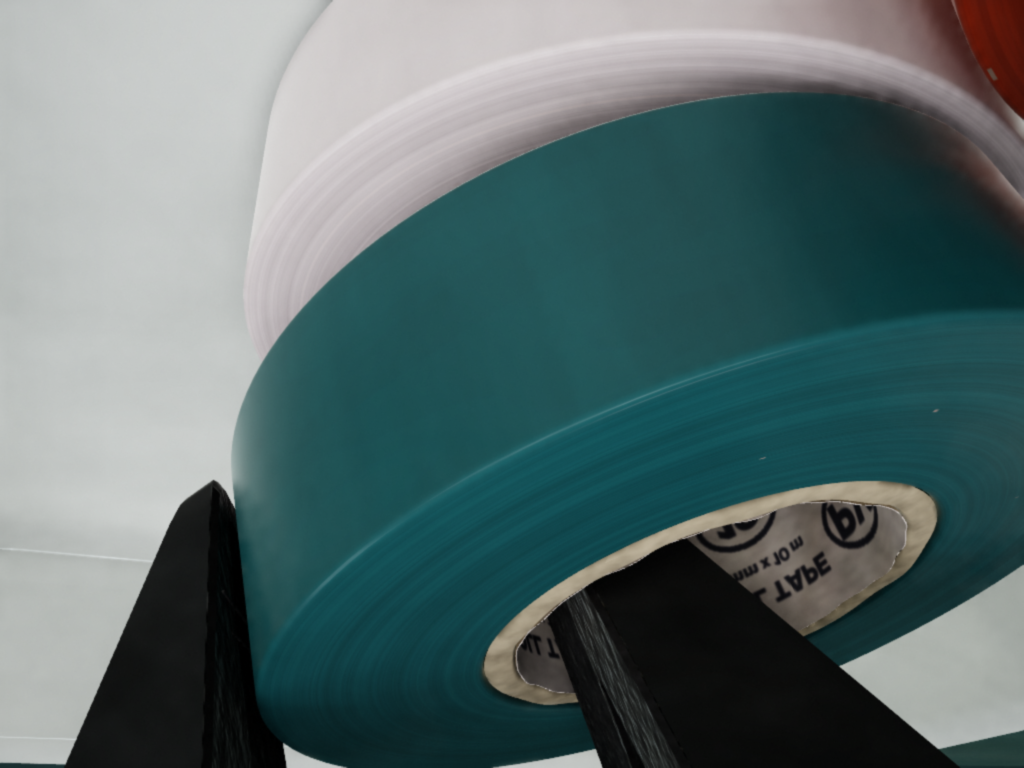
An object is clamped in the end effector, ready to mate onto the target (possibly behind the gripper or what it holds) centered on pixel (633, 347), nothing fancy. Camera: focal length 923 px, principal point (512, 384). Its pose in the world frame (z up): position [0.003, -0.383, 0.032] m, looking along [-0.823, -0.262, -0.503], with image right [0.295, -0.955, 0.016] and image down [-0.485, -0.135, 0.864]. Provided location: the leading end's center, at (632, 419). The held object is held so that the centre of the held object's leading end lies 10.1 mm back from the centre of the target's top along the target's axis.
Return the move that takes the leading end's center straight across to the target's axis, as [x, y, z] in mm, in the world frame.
[-3.2, -2.4, 0.0]

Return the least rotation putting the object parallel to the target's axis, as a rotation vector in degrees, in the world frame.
[-12, -9, 0]

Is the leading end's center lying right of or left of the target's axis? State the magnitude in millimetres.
left, 0.8 mm

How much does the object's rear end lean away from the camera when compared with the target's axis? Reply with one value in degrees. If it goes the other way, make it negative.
-3

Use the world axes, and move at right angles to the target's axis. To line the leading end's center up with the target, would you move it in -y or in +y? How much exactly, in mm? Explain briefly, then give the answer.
Move right ≈ 0.8 mm, along [0.44, -0.90, 0.00]
Move away from the camera ≈ 4.0 mm, along [-0.90, -0.44, 0.00]
y: 0.8 × -0.9 + 4.0 × -0.44 = -2.5 mm
Final answer: -y, 2.5 mm

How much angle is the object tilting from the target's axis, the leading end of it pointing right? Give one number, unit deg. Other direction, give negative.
-15

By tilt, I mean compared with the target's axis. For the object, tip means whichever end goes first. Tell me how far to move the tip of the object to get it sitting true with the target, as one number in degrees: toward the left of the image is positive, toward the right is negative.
-15°

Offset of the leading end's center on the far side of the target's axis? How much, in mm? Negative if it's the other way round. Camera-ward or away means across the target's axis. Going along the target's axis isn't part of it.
-4.0

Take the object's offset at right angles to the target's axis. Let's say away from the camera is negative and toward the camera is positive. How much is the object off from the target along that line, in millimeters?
+4.0 mm
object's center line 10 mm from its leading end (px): (671, 514)
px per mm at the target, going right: 10.1
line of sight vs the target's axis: 58°
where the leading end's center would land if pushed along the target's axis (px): (623, 326)
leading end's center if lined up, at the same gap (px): (642, 438)
